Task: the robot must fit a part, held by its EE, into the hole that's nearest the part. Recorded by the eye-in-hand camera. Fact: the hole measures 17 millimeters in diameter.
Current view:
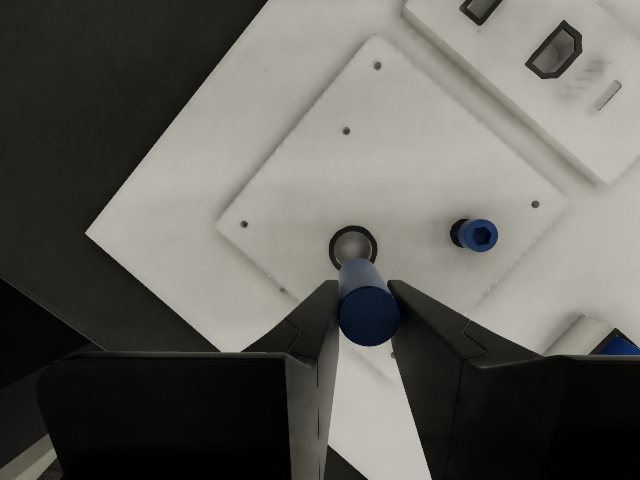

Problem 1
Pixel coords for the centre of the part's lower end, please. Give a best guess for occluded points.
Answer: [358, 277]
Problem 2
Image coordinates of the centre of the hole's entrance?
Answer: [352, 250]
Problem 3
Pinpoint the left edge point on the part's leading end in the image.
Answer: [338, 277]
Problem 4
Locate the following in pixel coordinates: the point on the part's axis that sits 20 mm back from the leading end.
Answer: [361, 289]
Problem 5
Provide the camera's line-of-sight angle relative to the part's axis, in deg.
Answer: 12
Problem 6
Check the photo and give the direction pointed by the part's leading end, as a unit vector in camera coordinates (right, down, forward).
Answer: [0.06, -0.09, 0.99]
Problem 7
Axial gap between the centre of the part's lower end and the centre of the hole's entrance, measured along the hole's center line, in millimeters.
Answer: Can't tell exactly when looking along the axis: probably 10 to 27 mm. A look from the side would help.
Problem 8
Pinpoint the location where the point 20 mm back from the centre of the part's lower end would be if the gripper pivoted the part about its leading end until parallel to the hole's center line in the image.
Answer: [361, 288]
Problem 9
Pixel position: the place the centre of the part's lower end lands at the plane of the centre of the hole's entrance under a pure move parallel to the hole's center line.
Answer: [356, 270]
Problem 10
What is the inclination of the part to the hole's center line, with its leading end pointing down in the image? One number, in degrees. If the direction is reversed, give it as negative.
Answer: -1
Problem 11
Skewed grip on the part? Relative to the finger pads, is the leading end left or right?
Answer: Right
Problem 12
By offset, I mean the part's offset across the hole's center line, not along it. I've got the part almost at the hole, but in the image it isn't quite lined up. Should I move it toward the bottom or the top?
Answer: top
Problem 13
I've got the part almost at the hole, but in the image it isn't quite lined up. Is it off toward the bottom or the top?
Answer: bottom
